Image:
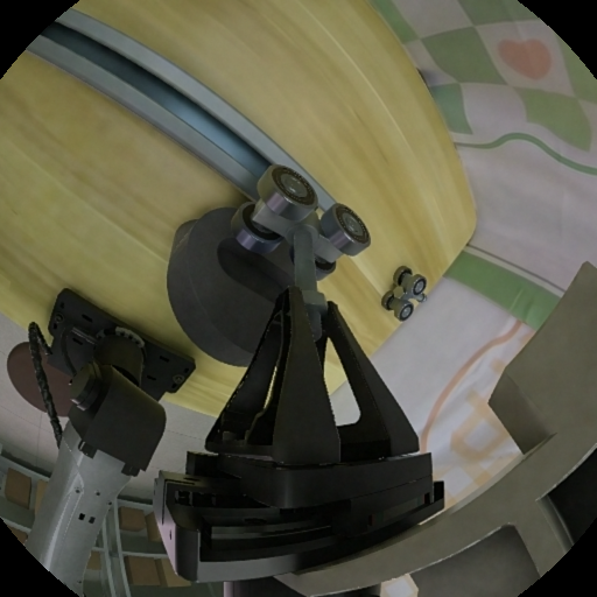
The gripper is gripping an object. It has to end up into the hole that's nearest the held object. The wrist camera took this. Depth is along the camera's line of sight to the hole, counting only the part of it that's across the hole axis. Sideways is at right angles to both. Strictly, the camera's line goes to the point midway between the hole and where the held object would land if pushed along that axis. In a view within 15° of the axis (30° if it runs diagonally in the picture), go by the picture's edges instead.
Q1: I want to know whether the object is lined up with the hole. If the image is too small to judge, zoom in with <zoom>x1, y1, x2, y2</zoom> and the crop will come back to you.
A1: <zoom>160, 150, 360, 350</zoom>
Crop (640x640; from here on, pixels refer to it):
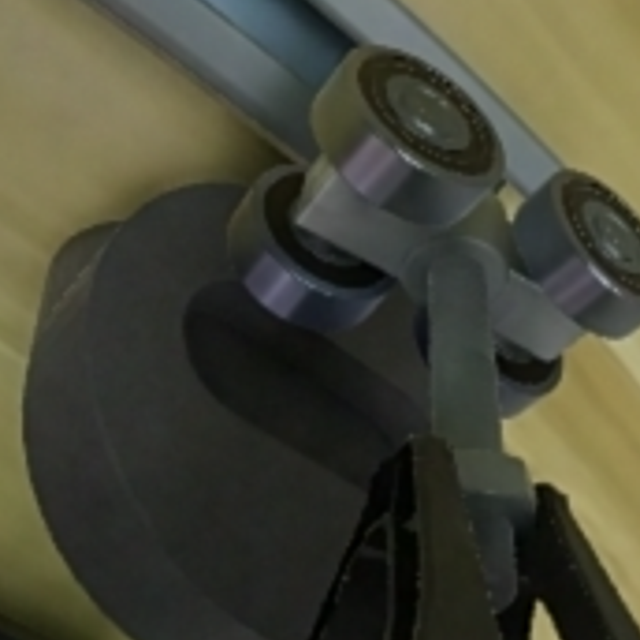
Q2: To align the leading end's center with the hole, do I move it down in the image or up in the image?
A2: Down
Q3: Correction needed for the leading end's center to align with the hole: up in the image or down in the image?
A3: Down
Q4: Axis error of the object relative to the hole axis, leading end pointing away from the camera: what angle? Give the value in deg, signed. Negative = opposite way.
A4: +7.6
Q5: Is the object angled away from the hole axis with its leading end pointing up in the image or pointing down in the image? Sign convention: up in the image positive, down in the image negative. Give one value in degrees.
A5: -8.1
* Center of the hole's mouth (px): (327, 400)
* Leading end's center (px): (391, 310)
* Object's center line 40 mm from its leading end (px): (508, 196)
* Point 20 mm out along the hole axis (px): (386, 362)
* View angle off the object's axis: 51.3 degrees
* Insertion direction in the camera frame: [-0.74, 0.37, 0.57]
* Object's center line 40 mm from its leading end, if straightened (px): (535, 214)
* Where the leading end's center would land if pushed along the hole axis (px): (312, 365)
